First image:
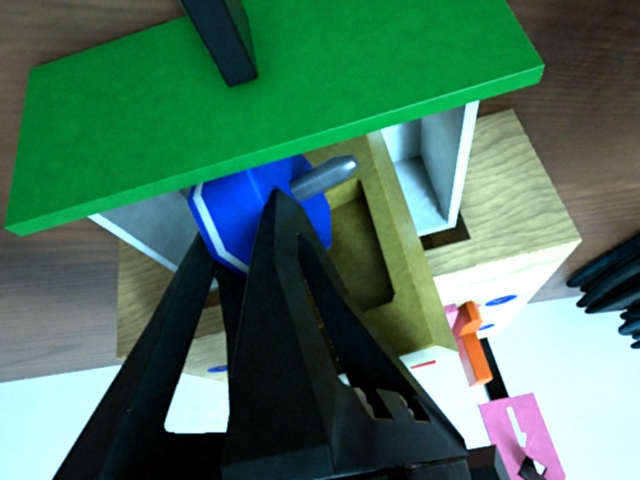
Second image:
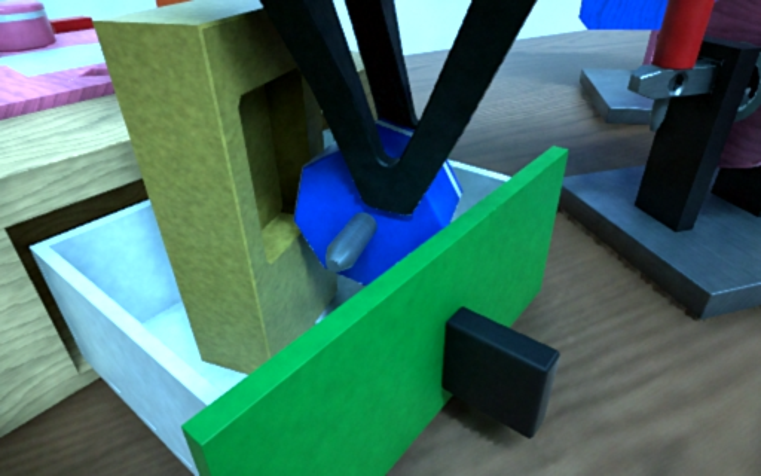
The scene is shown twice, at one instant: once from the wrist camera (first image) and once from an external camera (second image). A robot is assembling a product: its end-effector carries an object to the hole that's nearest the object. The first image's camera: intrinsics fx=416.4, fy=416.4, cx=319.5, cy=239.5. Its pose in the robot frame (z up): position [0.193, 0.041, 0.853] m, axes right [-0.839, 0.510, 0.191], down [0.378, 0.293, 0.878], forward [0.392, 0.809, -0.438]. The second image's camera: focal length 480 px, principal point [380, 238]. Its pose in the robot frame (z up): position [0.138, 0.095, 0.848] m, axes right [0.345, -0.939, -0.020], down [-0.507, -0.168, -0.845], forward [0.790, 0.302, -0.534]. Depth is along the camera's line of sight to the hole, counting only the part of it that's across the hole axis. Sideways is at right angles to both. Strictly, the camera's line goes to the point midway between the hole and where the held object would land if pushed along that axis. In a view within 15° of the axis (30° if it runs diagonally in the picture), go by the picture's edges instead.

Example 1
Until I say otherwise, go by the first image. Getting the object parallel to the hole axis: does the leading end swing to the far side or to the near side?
far side
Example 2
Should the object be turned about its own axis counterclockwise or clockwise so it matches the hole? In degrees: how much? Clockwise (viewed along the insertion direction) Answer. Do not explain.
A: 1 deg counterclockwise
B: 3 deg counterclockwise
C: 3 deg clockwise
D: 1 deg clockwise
B
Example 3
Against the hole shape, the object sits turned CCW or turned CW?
CW
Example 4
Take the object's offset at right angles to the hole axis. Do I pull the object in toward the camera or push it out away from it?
Pull it in toward the camera, 14 mm.
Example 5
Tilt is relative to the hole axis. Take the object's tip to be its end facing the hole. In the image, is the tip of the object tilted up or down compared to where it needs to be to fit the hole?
down
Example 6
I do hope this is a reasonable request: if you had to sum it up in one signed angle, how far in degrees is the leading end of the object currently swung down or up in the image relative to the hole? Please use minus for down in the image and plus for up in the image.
-10°
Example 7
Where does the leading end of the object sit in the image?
[303, 239]
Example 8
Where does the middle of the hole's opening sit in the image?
[338, 250]
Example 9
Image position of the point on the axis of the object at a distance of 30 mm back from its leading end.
[249, 192]
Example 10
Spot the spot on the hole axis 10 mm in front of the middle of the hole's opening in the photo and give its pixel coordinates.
[324, 242]
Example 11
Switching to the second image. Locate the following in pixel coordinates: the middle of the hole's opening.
[284, 167]
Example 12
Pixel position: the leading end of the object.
[314, 179]
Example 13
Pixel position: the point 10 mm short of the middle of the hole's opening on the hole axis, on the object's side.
[315, 172]
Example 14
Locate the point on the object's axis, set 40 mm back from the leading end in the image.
[433, 227]
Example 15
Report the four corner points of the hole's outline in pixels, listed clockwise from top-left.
[236, 97], [300, 65], [316, 215], [268, 267]
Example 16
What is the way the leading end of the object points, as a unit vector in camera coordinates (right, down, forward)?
[-0.92, -0.38, 0.14]
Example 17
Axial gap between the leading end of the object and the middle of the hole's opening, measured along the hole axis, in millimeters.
3 mm
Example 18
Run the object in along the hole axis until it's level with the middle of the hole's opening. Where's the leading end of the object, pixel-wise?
[305, 177]
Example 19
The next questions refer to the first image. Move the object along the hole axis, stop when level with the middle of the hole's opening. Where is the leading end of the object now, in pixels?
[308, 241]
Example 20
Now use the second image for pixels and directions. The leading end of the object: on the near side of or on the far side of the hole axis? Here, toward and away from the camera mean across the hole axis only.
far side
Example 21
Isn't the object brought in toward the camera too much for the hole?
No
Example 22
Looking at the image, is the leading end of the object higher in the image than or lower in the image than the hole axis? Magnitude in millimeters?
lower, 2 mm
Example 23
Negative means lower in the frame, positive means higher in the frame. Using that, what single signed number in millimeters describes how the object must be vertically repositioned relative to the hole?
+2 mm
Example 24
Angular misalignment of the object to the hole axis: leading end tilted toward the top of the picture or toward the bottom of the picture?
up
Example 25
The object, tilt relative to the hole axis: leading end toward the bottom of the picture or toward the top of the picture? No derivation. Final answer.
up
